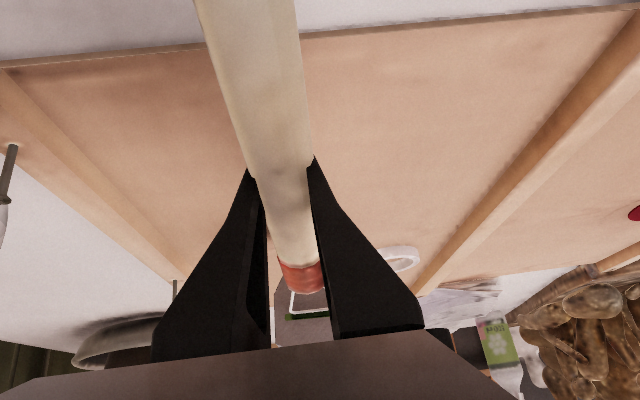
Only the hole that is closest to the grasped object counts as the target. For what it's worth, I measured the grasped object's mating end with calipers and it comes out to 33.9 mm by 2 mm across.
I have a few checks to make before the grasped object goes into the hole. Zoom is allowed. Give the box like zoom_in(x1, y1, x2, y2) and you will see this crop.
zoom_in(280, 230, 390, 340)
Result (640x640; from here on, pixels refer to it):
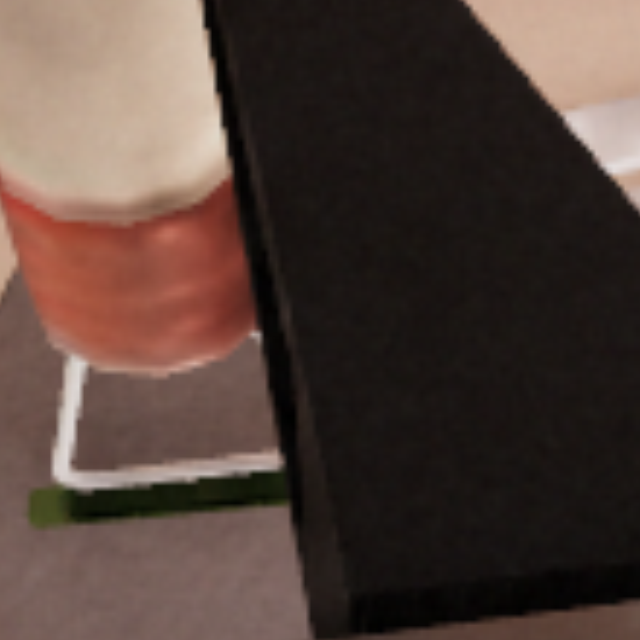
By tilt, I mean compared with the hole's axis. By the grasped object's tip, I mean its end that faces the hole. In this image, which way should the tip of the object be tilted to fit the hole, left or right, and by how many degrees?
Left, 2.6 degrees
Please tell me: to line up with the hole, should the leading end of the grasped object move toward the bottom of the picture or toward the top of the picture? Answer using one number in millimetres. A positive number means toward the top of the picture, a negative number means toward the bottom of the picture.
-0.7
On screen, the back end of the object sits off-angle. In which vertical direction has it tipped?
Up
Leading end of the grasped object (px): [200, 472]
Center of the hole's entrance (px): [207, 491]
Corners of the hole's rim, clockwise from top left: [57, 488], [353, 461], [357, 495], [59, 522]
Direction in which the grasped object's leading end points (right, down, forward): [0.06, 0.57, 0.82]
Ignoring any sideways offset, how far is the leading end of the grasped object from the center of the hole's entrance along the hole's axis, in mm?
Unclear when looking along the axis: probably 0 to 12 mm. A look from the side would help.
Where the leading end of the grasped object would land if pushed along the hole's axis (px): [202, 485]
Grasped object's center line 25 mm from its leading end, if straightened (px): [193, 426]
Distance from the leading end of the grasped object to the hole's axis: 0.9 mm
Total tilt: 8.8°
